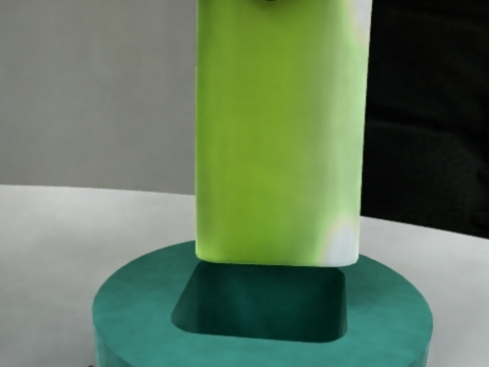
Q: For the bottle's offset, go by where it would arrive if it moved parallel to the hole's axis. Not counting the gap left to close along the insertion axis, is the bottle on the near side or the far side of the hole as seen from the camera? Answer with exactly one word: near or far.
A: far
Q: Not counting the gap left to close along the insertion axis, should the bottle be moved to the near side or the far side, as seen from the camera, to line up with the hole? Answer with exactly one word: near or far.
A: near
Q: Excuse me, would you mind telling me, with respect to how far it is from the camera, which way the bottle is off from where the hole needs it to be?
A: Too far from the camera
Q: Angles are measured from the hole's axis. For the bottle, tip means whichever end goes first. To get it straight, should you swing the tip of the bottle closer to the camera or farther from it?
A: farther
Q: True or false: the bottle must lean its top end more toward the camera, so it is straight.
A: True
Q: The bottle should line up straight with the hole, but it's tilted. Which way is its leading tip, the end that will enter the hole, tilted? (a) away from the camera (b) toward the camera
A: b
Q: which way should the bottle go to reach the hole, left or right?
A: left
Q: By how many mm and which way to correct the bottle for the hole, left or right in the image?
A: 3 mm left
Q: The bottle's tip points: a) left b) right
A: b
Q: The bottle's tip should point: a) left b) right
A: a
